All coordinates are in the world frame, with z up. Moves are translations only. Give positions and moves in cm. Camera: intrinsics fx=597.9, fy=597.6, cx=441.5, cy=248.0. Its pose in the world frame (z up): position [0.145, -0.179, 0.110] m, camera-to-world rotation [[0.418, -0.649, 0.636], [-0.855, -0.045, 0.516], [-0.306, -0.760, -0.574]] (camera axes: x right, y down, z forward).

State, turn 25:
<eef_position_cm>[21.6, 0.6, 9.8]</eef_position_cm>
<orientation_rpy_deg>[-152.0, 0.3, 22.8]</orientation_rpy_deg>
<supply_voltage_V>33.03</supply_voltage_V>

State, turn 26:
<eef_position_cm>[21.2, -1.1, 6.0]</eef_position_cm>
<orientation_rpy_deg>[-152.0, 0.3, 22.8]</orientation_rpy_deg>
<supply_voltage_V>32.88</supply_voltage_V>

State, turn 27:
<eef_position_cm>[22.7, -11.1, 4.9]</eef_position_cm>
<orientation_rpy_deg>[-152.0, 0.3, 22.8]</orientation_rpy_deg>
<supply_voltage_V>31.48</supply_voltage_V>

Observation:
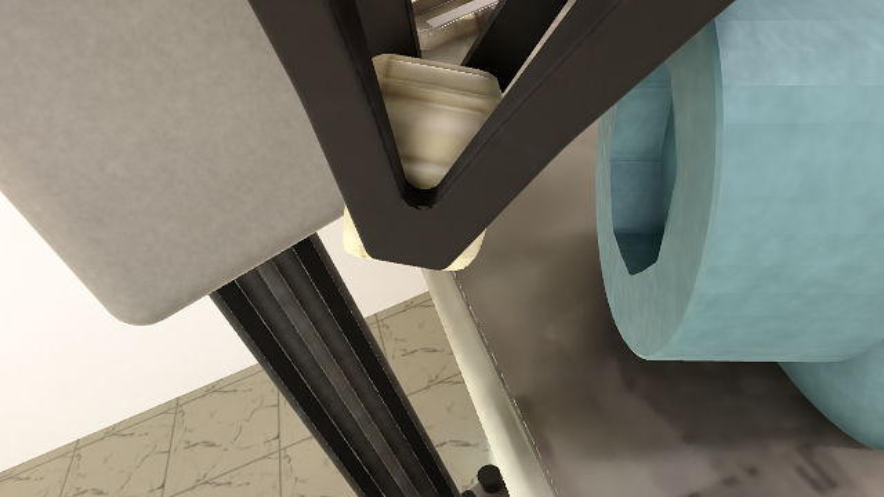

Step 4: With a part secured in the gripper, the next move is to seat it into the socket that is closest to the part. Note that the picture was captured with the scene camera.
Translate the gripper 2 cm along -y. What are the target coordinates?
[22.7, -13.1, 4.9]

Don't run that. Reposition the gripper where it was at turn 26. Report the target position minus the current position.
[-1.5, 10.0, 1.1]

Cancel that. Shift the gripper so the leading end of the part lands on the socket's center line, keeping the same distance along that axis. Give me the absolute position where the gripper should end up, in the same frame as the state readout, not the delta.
[22.5, -11.3, 5.3]
